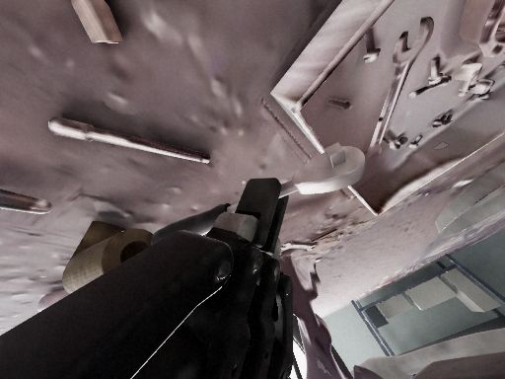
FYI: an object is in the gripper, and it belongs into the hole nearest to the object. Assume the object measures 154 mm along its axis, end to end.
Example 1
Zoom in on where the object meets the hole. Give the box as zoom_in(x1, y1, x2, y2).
zoom_in(90, 160, 260, 330)
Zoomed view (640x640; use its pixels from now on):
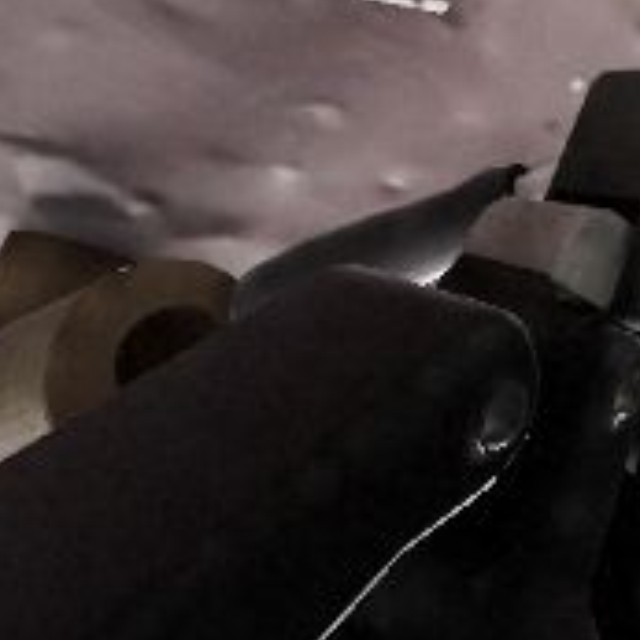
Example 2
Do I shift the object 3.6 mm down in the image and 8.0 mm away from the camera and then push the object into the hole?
Not yet. That move goes the wrong way. Move the object 3.6 mm down in the image and 8.0 mm toward the camera. Then push it straight in.
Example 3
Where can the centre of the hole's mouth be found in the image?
[174, 358]
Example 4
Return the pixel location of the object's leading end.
[250, 310]
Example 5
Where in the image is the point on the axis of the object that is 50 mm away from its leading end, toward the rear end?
[420, 239]
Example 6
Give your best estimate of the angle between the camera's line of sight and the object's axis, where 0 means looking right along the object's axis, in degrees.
35°
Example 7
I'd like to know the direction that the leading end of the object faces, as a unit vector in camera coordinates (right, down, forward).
[-0.86, 0.38, 0.34]
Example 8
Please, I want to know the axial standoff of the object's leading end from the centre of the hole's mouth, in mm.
15.4 mm
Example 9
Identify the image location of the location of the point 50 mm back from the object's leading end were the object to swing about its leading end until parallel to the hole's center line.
[422, 241]
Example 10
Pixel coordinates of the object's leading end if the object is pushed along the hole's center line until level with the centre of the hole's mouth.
[206, 328]
